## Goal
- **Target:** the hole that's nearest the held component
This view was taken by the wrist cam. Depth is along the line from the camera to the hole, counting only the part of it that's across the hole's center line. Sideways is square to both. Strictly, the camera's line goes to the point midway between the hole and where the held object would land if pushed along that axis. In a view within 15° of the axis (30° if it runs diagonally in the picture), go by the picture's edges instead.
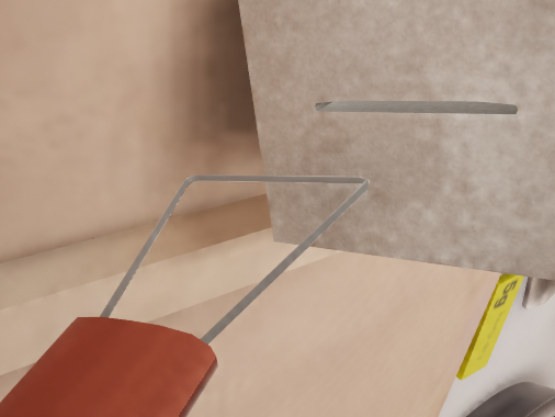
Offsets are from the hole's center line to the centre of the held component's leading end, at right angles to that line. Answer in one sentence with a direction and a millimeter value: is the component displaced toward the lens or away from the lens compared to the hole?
It is displaced 23.7 mm away from the lens.
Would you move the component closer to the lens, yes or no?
Yes
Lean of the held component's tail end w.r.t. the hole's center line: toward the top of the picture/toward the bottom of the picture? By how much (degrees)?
Down, 12°
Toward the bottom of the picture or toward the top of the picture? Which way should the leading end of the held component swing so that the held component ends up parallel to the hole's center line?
Down
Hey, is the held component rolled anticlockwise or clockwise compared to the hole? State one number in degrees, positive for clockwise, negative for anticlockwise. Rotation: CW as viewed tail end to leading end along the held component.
-1
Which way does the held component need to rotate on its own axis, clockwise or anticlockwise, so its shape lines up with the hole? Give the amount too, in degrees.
Clockwise, 1°
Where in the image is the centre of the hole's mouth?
(407, 106)
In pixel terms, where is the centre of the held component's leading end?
(275, 176)
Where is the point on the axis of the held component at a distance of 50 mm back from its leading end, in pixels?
(139, 356)
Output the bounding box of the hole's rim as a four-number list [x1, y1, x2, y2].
[315, 100, 517, 114]
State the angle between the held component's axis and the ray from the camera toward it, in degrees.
42°
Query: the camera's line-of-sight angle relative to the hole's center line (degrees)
26°
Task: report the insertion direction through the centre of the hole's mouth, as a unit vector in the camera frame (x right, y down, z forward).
[0.53, -0.33, 0.78]
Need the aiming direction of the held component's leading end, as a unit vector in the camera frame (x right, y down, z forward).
[0.42, -0.51, 0.75]
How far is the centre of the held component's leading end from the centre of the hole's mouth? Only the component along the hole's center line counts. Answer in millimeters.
18.1 mm
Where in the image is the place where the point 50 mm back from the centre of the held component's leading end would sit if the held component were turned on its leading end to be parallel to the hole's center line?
(98, 297)
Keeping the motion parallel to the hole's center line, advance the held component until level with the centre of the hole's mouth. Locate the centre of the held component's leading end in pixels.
(317, 148)
